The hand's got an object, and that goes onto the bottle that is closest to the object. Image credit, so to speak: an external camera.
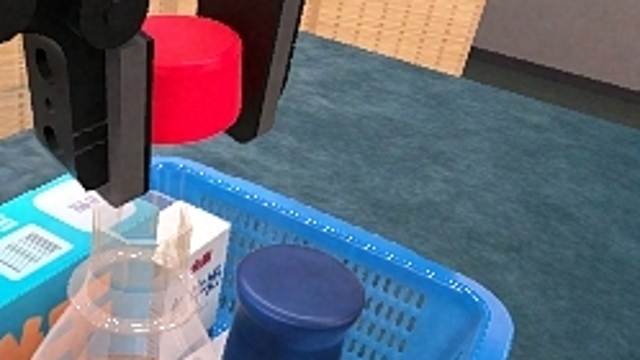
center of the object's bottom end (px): (170, 112)
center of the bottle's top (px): (142, 215)
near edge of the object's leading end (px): (169, 148)
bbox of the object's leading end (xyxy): [100, 82, 239, 147]
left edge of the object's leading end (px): (101, 112)
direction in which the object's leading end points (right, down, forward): [-0.02, 0.83, 0.56]
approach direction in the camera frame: [-0.15, 0.87, 0.47]
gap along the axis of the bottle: 27.2 mm
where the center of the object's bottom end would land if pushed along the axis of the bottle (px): (158, 220)

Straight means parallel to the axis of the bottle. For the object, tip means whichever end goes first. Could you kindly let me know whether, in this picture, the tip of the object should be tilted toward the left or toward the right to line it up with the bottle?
The tip should be tilted toward the left.

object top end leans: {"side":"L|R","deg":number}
{"side":"L","deg":8}

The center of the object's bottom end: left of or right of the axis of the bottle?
right

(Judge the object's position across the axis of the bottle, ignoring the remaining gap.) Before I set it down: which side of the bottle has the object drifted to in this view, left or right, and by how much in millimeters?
Right, 3.8 millimeters

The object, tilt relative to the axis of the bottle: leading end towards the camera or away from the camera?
away

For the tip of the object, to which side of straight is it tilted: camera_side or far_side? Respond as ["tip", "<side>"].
["tip", "far_side"]
